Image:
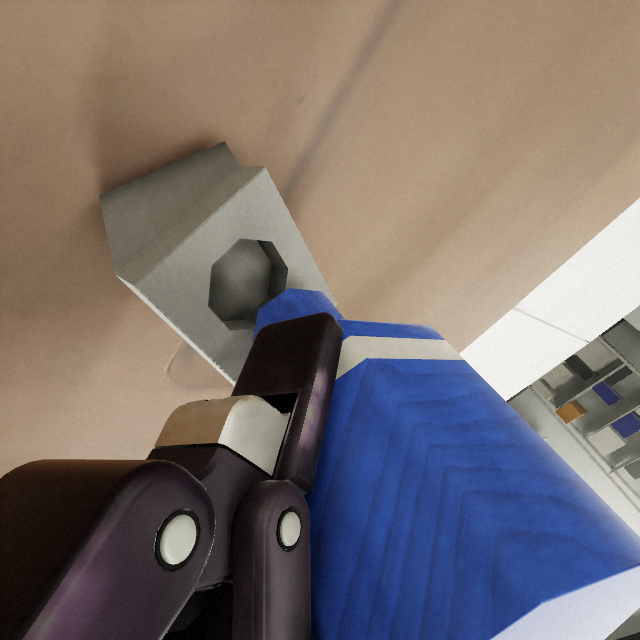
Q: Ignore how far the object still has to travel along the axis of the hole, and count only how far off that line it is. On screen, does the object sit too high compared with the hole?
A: No
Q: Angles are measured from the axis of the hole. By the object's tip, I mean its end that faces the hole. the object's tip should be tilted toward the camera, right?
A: yes
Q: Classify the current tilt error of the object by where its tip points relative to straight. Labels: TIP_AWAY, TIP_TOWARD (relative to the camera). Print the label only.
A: TIP_AWAY
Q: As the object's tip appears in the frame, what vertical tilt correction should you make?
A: Tip tilted down
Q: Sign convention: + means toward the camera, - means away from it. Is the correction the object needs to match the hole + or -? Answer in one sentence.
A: The correction is +.
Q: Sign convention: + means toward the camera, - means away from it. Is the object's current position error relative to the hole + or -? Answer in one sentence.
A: The error is -.
